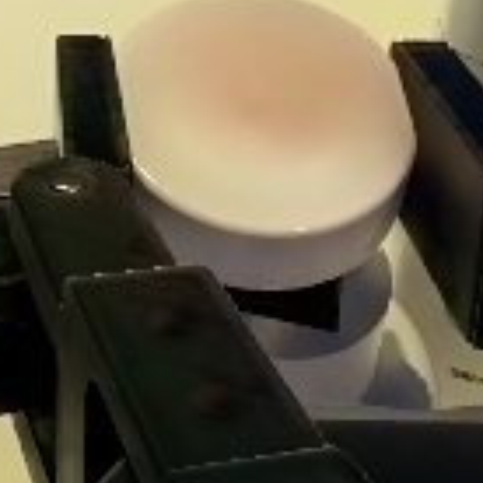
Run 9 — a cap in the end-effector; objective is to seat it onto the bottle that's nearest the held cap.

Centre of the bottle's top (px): (269, 260)
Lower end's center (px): (248, 157)
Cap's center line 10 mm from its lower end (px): (256, 110)
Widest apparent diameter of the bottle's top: 244 px
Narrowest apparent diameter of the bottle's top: 178 px
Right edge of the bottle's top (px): (393, 283)
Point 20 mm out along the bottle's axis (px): (283, 159)
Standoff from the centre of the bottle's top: 24.4 mm
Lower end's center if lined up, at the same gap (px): (287, 135)
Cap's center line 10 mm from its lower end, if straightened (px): (255, 100)
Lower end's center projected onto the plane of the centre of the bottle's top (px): (233, 283)
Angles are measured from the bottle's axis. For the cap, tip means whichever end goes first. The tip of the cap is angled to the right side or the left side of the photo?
It is angled to the left side.
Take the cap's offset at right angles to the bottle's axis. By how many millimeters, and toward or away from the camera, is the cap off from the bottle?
5.6 mm toward the camera.
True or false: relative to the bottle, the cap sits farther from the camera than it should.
False
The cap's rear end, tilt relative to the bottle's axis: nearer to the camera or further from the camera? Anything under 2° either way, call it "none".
Nearer
